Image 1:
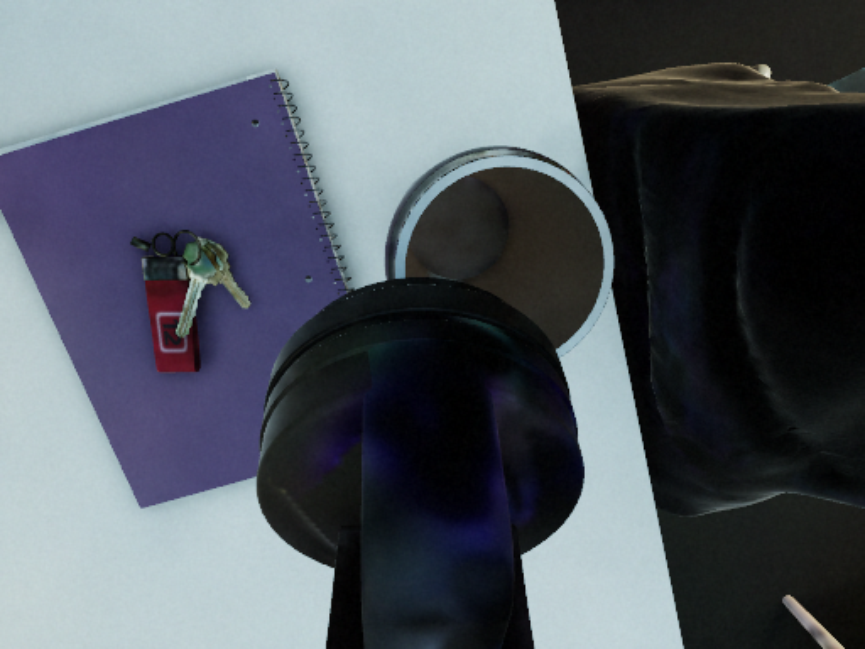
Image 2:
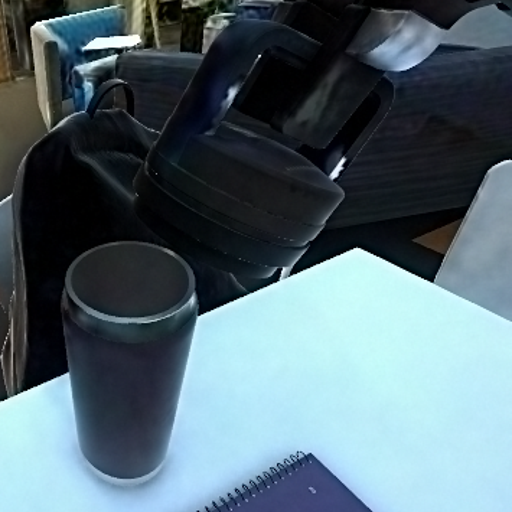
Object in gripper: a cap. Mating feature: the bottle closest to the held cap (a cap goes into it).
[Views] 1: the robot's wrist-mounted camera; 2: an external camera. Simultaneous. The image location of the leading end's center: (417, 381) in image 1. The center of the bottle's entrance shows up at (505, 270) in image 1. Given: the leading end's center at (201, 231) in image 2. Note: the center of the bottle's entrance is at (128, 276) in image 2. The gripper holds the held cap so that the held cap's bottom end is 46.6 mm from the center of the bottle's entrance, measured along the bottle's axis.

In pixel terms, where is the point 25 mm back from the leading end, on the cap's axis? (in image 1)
(420, 454)

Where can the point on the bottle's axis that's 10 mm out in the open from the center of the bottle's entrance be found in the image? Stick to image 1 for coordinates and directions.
(510, 275)

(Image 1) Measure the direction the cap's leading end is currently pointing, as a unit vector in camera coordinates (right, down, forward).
[-0.05, -0.63, 0.77]

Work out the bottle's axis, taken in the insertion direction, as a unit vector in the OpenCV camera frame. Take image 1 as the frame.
[-0.04, -0.24, 0.97]

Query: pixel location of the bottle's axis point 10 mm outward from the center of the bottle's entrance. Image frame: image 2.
(128, 263)

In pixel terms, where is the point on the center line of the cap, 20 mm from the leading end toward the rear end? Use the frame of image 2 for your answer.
(227, 191)

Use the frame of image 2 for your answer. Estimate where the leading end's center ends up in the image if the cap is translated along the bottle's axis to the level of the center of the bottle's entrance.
(187, 304)

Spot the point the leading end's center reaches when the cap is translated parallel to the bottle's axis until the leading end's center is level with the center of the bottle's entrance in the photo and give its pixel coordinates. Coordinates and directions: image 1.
(415, 336)

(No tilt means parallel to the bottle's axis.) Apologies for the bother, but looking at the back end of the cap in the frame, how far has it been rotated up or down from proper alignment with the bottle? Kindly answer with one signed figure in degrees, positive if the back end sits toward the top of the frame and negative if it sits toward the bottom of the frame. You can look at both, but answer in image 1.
-25°

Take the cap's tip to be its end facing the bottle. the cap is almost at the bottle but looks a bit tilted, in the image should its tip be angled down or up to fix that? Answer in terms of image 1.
its tip should be angled down.

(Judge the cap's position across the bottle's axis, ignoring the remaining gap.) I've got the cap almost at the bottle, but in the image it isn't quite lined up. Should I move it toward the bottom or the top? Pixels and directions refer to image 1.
top

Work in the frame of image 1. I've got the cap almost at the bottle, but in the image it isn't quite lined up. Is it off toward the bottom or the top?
bottom

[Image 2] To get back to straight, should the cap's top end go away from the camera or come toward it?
Toward
